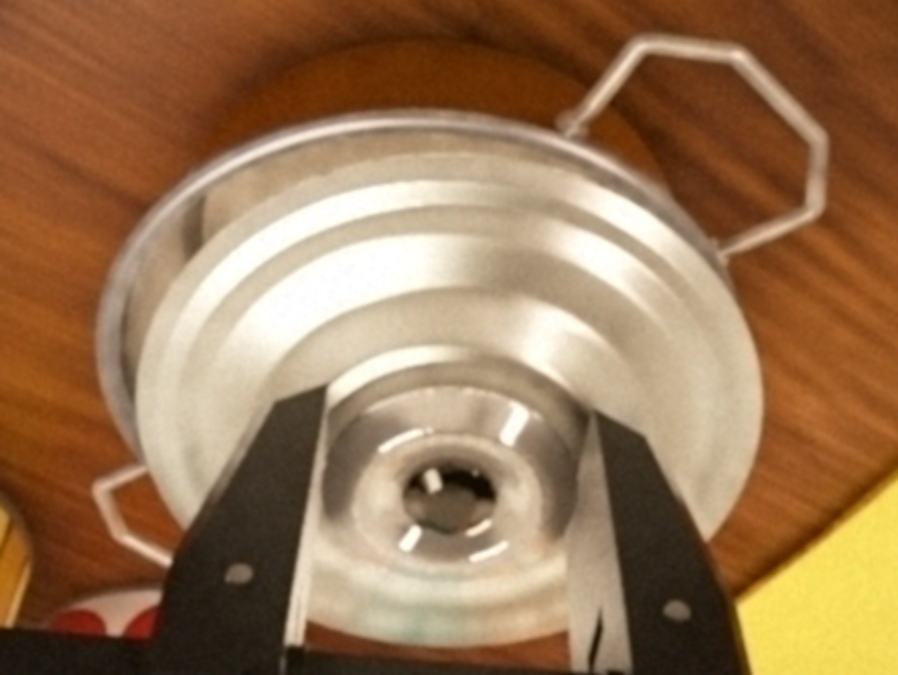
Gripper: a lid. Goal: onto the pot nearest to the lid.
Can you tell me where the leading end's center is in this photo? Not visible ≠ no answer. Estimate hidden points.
(451, 425)
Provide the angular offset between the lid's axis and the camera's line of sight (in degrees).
39°
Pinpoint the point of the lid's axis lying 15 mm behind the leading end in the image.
(449, 494)
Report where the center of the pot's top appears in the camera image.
(423, 388)
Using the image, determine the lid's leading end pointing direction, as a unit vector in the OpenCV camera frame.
[-0.02, -0.53, 0.85]
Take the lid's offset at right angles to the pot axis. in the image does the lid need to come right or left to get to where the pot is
left
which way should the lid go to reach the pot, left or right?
left
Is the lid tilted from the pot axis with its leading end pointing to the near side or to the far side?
Far side
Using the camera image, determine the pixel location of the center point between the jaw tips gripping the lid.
(452, 462)
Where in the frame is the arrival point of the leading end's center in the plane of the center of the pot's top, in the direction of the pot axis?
(452, 386)
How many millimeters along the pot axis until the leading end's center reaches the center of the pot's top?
8.4 mm
